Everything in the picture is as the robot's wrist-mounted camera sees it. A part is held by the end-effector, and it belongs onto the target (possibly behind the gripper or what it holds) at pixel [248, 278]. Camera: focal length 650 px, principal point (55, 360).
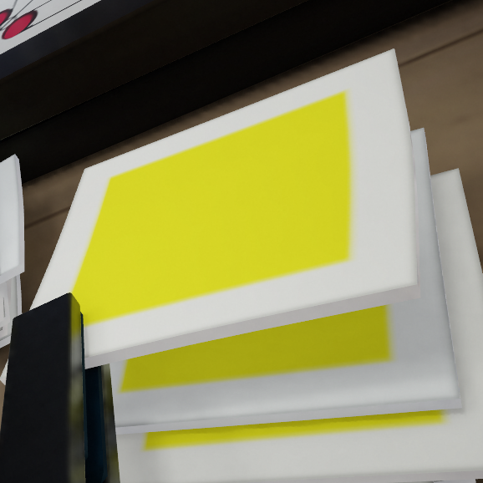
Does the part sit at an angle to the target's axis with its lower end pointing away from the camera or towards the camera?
towards
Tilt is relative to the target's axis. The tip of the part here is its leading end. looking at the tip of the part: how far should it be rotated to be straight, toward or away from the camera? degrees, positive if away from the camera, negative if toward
+4.6°
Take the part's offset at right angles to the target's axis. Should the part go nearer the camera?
Yes
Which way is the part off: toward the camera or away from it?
Away from the camera, 4.5 mm.
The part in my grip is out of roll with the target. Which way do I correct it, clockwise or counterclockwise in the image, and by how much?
Clockwise, by 2.8°.
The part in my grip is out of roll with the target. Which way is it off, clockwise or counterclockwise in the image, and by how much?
Counterclockwise, by 2.8°.
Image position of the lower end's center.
(204, 222)
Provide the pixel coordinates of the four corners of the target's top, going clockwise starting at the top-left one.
(128, 209), (425, 123), (461, 399), (73, 431)
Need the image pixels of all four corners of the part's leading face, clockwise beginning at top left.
(81, 180), (396, 60), (446, 301), (9, 387)
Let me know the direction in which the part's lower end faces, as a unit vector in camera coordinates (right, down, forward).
[0.51, 0.63, 0.59]
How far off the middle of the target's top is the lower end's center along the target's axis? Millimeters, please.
24.1 mm
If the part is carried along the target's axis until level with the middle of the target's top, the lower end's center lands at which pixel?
(232, 275)
